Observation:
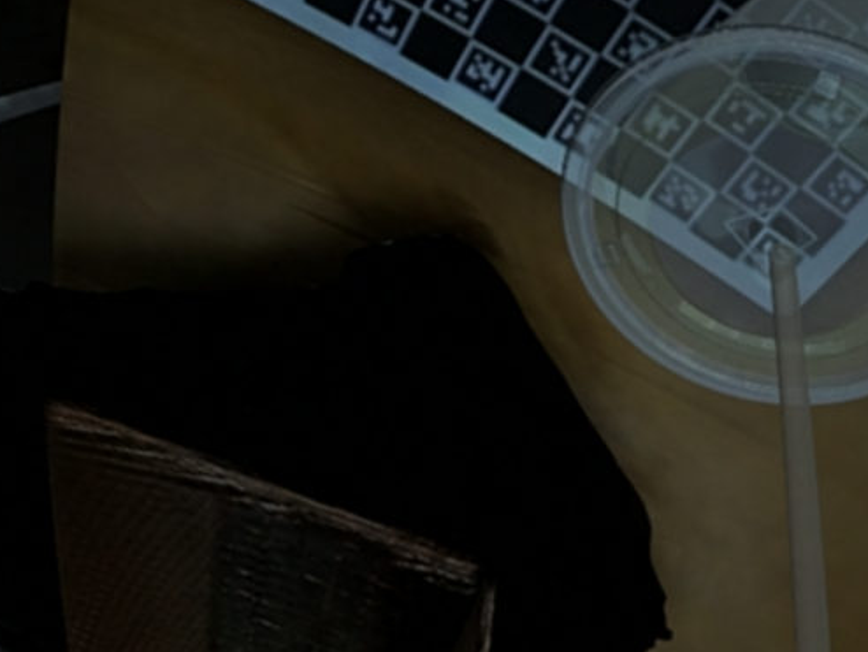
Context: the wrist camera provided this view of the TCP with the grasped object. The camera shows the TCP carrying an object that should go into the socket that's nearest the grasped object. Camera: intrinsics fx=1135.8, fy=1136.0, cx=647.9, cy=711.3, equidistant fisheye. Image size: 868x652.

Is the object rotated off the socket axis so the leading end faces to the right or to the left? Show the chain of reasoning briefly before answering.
Leading end at [781, 253]
50 mm back along its center line: [795, 410]
If it were straight, that would be at [744, 382]
The difference has a component of 57.4 px to the right
At about 5.13 px/mm, that's 57.4 / 5.13 = 11.2 mm
Its rear end leans asin(11.2 / 50) = 13° that way, so its leading end points to the left
So: left
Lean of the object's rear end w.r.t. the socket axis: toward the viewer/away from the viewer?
away
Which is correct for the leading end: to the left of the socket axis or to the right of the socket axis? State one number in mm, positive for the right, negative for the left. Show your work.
Leading end at [781, 253], socket at [766, 239]
Gap along the axis ≈ 2.8 mm
Pushed straight in, it lands at [783, 246]
Its miss has a component of 17.9 px to the right
Scale that way ≈ 4.41 px/mm
Offset = 17.9 / 4.41 = 4.1 mm
So: +4.1
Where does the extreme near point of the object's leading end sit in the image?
[784, 243]
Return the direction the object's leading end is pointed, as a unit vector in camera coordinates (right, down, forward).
[0.02, -0.88, 0.47]
